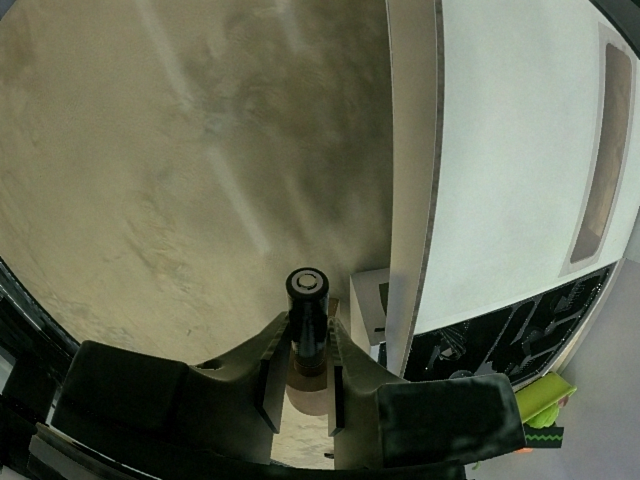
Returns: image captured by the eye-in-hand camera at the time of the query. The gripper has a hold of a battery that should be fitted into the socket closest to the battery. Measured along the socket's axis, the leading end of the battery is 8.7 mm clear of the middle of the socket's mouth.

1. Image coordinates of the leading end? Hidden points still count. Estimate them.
(309, 355)
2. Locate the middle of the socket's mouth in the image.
(311, 362)
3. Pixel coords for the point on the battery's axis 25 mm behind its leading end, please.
(308, 333)
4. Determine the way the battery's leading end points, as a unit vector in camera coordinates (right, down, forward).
[-0.02, 0.78, 0.63]
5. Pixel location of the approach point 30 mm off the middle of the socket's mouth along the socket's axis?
(305, 333)
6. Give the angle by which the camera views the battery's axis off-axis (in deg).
28
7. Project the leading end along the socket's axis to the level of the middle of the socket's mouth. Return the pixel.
(310, 362)
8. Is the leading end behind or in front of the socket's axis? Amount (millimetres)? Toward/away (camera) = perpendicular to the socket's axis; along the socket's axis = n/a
0.3 mm in front
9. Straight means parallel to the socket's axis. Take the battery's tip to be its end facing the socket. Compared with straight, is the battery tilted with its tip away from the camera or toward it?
It's tilted with its tip away from the camera.
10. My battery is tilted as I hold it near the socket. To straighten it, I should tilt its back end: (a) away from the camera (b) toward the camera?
a
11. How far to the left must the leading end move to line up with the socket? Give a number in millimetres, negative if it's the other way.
-0.3
